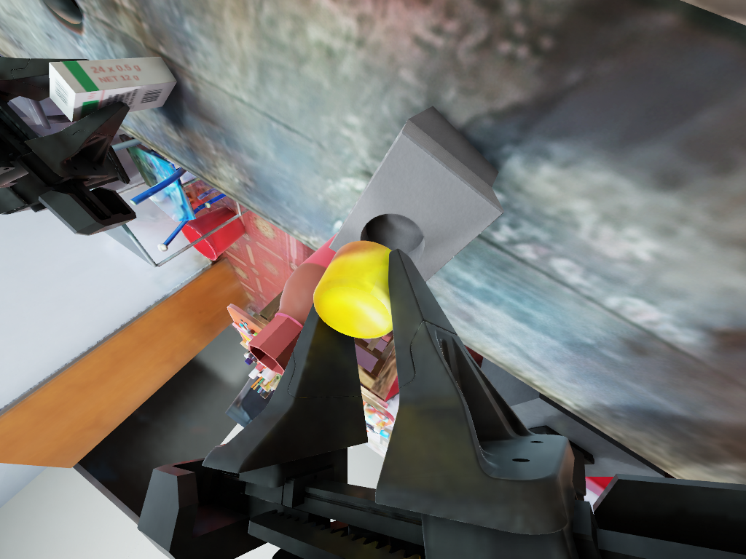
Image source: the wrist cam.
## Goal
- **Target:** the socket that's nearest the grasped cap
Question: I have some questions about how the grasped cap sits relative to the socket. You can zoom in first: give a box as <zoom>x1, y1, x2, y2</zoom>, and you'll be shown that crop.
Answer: <zoom>290, 130, 490, 330</zoom>
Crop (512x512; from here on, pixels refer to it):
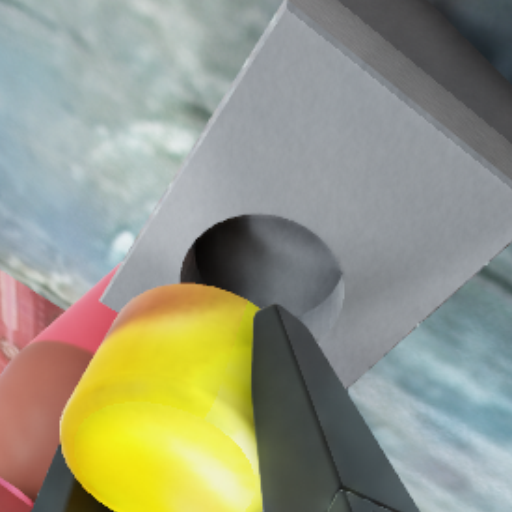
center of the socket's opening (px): [260, 291]
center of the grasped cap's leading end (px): [204, 359]
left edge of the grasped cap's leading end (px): [116, 332]
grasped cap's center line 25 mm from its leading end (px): [165, 464]
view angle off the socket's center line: 31.8°
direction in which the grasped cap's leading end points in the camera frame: [0.22, -0.66, 0.72]
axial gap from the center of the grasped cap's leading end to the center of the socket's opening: 28.2 mm
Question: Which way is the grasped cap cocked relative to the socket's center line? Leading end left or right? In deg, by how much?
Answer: right, 2.0°
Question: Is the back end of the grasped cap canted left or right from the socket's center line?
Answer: left
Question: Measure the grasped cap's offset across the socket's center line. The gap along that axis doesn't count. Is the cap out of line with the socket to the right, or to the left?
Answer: left
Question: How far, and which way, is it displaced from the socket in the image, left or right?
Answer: 7.0 mm left
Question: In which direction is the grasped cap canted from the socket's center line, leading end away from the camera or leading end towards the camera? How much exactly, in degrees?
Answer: towards, 3.2°
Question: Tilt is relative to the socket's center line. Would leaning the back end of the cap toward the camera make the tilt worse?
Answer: No
